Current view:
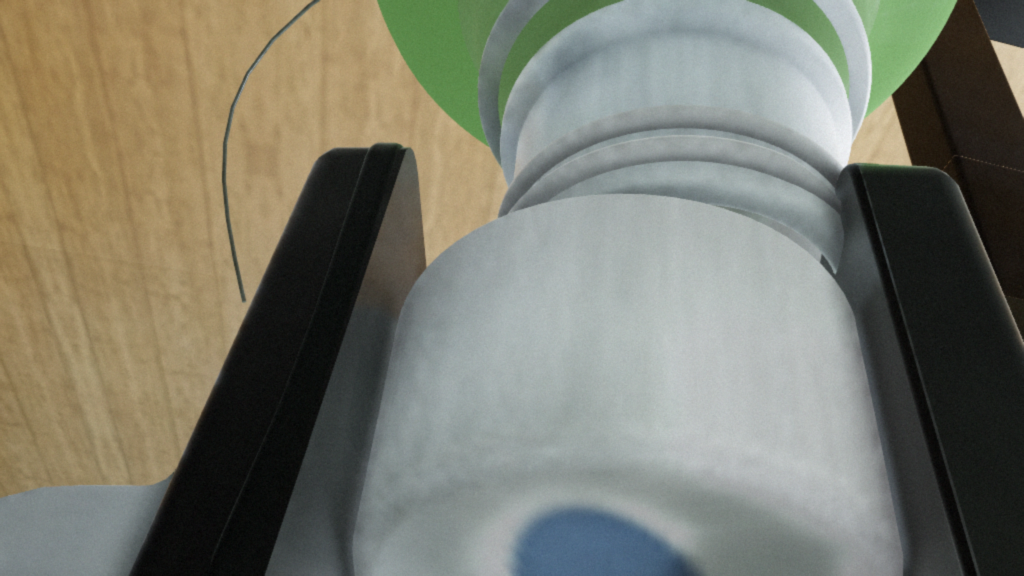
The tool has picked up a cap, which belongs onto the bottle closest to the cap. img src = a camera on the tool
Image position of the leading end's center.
(621, 368)
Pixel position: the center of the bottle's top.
(679, 321)
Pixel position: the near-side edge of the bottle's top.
(682, 183)
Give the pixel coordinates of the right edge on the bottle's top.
(870, 319)
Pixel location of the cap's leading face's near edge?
(612, 191)
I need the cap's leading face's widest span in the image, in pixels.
461 px
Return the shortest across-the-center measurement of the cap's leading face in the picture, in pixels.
302 px
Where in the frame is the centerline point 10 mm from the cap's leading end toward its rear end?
(620, 498)
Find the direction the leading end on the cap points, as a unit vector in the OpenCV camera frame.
[0.09, -0.71, 0.70]
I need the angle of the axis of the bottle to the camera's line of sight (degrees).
49.6°
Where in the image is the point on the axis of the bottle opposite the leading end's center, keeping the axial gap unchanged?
(682, 386)
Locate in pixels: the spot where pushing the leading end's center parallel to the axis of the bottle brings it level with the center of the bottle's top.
(622, 303)
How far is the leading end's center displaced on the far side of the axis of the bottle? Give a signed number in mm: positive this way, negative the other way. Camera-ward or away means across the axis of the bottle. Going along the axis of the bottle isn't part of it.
-2.0
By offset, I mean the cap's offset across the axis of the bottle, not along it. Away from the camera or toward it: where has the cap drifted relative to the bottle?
Toward it
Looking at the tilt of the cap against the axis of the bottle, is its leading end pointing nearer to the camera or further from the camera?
Further
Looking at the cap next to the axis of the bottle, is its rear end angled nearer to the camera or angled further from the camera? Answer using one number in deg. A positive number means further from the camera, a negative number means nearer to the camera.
-2.7
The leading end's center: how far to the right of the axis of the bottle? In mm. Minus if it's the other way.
-4.0
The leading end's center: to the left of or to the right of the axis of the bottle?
Left
